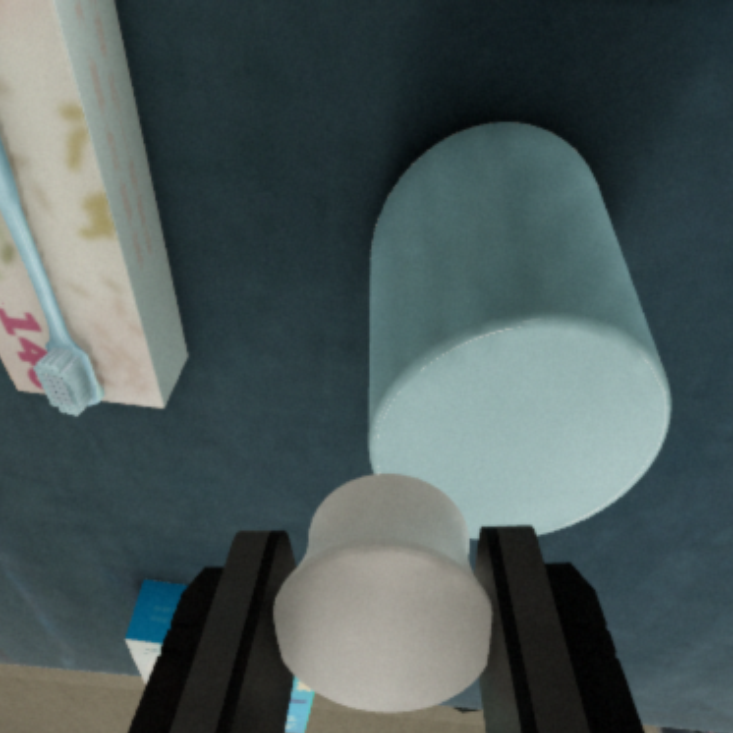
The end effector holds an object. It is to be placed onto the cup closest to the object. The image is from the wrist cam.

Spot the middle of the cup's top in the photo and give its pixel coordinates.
(510, 453)
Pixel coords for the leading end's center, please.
(387, 548)
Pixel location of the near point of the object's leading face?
(374, 474)
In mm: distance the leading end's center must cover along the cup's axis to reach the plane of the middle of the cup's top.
44 mm
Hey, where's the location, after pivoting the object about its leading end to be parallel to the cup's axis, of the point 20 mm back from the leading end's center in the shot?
(383, 651)
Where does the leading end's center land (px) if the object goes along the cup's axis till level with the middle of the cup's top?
(394, 393)
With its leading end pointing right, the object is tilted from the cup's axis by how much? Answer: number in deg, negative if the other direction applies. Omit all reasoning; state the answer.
-3
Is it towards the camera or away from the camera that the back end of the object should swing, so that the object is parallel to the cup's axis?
away
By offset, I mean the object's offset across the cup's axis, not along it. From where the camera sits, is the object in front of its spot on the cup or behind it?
in front
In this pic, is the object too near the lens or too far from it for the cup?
Too near
